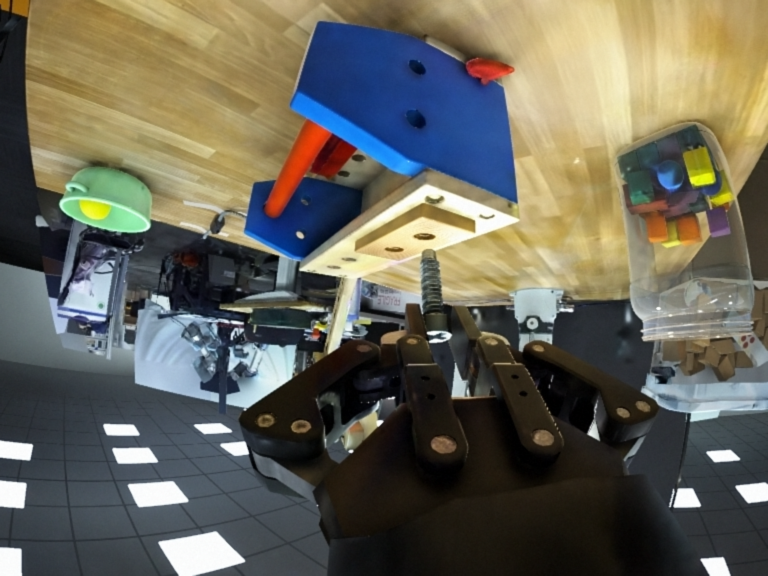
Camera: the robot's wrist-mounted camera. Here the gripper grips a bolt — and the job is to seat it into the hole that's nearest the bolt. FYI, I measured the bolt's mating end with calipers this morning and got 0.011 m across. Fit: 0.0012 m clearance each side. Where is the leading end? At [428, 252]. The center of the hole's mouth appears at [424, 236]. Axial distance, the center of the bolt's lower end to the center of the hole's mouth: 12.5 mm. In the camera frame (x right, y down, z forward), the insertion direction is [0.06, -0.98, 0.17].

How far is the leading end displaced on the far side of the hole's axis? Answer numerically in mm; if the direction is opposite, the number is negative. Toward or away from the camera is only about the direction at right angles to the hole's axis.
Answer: -10
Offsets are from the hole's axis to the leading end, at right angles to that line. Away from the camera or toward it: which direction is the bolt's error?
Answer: Toward the camera.
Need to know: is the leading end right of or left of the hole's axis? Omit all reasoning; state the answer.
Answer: Right
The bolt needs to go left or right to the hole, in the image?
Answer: Left
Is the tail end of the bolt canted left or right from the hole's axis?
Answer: Right
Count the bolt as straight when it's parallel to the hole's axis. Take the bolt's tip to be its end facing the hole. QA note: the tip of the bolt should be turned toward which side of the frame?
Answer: Right
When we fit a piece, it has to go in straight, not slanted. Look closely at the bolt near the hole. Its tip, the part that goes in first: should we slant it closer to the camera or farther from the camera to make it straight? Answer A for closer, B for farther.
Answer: A
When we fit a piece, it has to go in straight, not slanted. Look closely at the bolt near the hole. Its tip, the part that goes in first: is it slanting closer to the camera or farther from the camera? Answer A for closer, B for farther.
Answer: B
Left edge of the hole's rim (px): [413, 236]
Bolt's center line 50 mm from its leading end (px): [434, 335]
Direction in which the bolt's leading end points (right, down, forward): [0.00, -0.90, 0.44]
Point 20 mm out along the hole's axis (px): [423, 268]
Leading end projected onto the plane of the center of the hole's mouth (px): [429, 231]
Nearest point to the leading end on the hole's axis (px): [424, 256]
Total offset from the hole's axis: 10 mm
